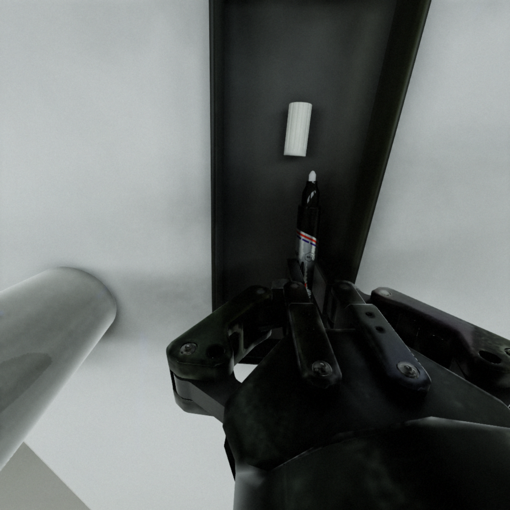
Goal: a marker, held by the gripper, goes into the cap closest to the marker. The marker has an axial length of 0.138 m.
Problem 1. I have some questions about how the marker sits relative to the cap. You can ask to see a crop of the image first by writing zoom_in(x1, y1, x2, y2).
zoom_in(250, 120, 360, 230)
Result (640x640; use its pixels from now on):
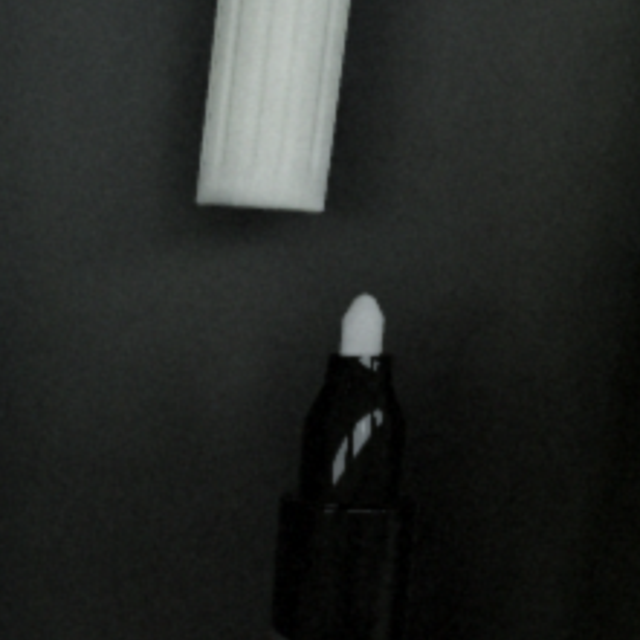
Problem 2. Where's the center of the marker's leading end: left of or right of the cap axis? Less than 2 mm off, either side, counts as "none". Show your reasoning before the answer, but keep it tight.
Leading end at x=365, y=293, cap at x=259, y=208
Gap along the axis ≈ 7.4 mm
Pushed straight in, it lands at x=376, y=216
Its miss has a component of 118.1 px right
Scale that way ≈ 9.66 px/mm
Offset = 118.1 / 9.66 = 12.2 mm
So: Right
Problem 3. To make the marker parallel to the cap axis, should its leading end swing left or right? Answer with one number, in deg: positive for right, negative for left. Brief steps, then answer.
Leading end at x=365, y=293
30 mm back along its center line: x=341, y=577
If it were straight, that would be at x=323, y=574
The difference has a component of 18.0 px right
At about 9.05 px/mm, that's 18.0 / 9.05 = 2.0 mm
Its rear end leans asin(2.0 / 30) = 4° that way, so its leading end points left
So: 4
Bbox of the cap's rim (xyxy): [205, 204, 313, 211]
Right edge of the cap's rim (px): x=313, y=211
